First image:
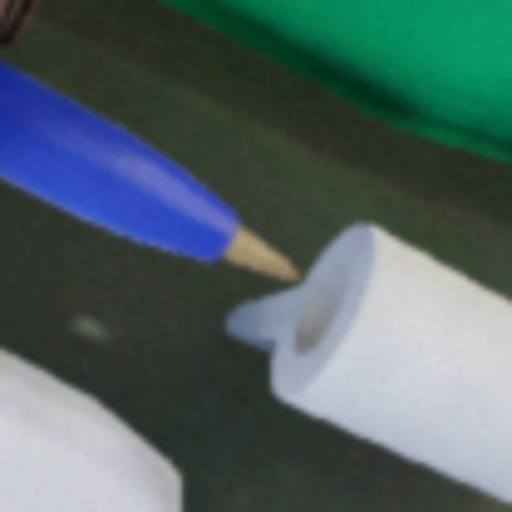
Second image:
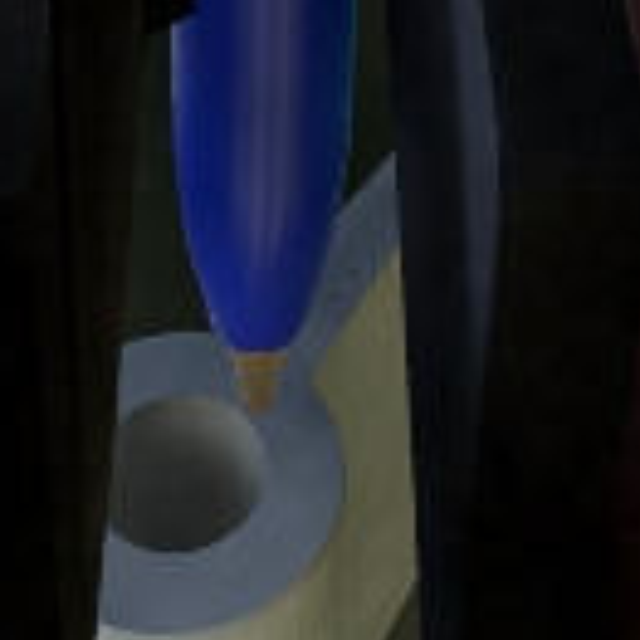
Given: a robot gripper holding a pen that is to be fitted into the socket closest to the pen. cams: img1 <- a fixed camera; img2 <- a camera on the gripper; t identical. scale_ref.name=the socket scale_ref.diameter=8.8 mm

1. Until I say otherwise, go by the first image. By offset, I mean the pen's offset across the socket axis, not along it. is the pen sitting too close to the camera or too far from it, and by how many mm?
too far from the camera, 4.0 mm
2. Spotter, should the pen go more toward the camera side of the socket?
Yes
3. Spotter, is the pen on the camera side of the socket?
No
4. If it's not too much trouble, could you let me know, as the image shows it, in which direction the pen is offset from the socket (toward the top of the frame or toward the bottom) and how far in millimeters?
Toward the top of the frame, 1.6 mm
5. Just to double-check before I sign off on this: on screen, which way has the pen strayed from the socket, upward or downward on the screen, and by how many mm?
Upward, 1.6 mm
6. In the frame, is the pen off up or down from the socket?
up
